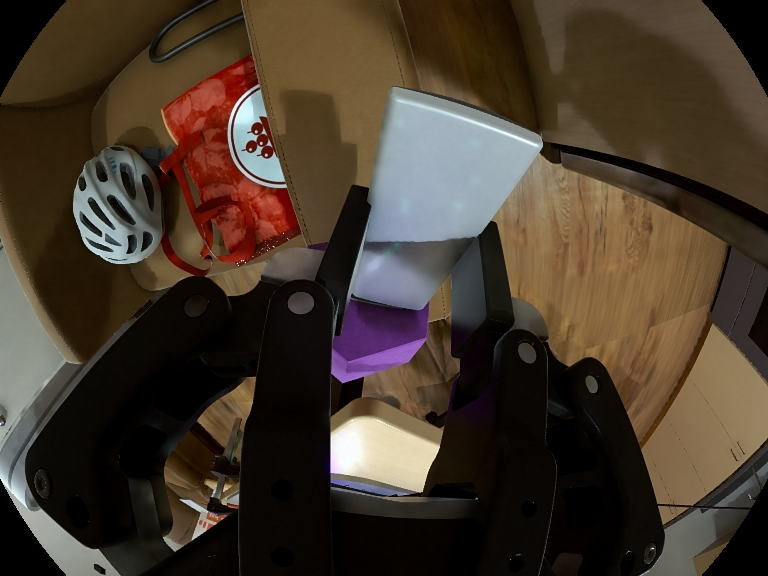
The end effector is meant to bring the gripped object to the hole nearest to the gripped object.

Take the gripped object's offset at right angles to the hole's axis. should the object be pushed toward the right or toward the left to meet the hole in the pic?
toward the left
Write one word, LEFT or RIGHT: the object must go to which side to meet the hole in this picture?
LEFT
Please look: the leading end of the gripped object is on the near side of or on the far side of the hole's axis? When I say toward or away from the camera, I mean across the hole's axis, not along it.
near side
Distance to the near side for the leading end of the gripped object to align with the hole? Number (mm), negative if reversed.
-1.4
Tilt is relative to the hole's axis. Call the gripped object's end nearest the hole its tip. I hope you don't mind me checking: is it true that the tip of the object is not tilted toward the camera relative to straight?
Yes
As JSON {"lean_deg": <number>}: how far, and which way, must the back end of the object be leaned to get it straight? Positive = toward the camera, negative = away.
{"lean_deg": -9}
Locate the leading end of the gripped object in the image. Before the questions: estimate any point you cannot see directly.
[388, 297]
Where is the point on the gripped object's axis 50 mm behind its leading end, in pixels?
[418, 231]
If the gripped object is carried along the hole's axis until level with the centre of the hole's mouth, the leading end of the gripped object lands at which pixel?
[387, 298]
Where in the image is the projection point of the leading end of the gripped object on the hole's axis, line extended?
[363, 287]
